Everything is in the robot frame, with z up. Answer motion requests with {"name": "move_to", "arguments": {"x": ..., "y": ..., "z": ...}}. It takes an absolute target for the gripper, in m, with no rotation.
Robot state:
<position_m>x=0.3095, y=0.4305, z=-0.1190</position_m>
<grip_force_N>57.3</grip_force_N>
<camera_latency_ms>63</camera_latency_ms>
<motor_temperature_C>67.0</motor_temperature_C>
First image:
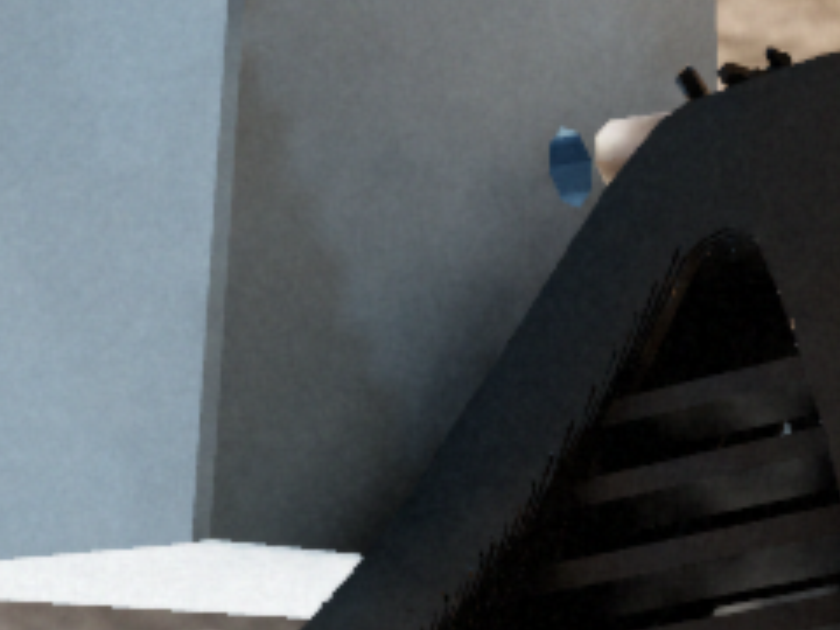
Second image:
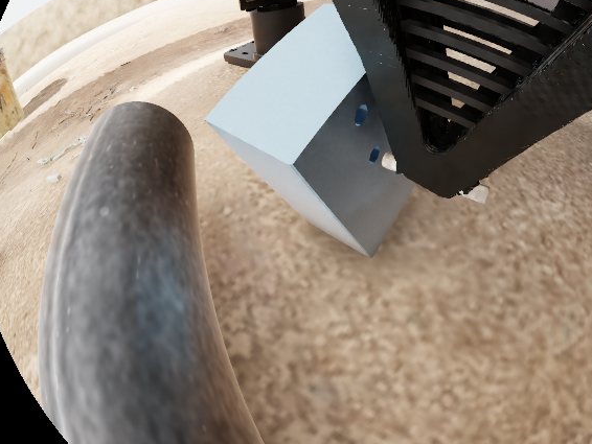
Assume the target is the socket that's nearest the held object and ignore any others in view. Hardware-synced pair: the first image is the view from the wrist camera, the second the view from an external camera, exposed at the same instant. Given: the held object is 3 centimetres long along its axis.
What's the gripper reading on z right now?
-0.1190

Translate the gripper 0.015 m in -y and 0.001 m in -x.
{"name": "move_to", "arguments": {"x": 0.3085, "y": 0.4155, "z": -0.1190}}
